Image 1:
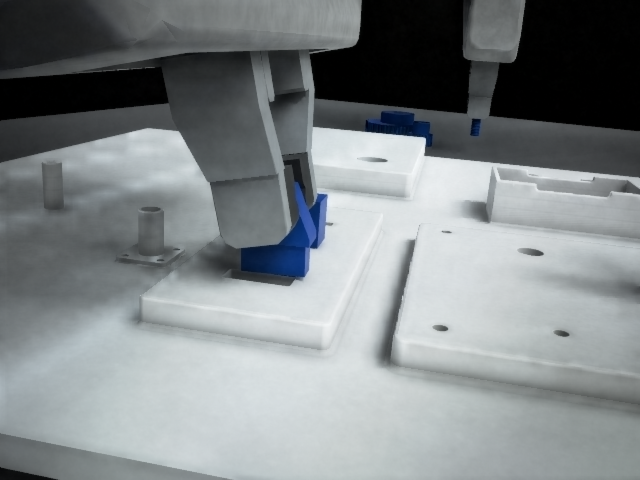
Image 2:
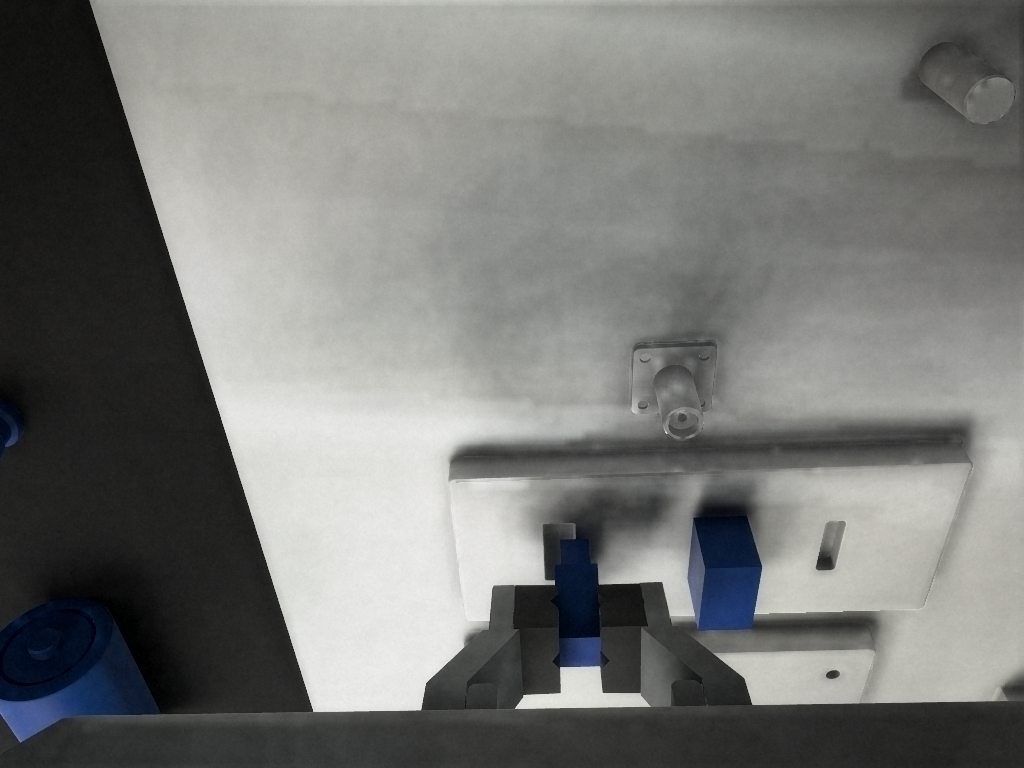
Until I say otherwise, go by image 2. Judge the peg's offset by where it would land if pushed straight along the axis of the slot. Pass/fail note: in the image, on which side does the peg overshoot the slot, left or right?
Right
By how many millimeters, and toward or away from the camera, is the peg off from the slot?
4 mm away from the camera.
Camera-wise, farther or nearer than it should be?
Farther
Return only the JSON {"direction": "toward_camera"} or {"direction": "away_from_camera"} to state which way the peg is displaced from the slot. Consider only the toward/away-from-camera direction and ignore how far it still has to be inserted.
{"direction": "away_from_camera"}
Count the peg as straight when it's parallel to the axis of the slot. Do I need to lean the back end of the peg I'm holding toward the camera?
No.
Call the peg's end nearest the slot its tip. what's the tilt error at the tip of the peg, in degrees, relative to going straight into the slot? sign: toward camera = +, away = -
-2°
